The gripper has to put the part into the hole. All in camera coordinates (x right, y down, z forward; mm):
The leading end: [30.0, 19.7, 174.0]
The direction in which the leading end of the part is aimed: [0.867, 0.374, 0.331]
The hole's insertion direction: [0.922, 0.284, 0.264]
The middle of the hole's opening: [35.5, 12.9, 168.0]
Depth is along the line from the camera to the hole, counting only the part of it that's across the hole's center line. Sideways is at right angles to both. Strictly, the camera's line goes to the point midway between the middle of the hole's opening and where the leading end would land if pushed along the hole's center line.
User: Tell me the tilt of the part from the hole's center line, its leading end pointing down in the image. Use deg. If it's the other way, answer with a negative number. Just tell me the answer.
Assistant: 6

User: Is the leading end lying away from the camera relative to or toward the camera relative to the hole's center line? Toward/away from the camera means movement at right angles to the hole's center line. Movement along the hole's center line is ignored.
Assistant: Away

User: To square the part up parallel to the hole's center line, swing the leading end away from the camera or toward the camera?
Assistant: Toward

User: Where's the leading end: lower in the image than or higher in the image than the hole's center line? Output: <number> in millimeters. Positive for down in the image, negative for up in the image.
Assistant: 7.9
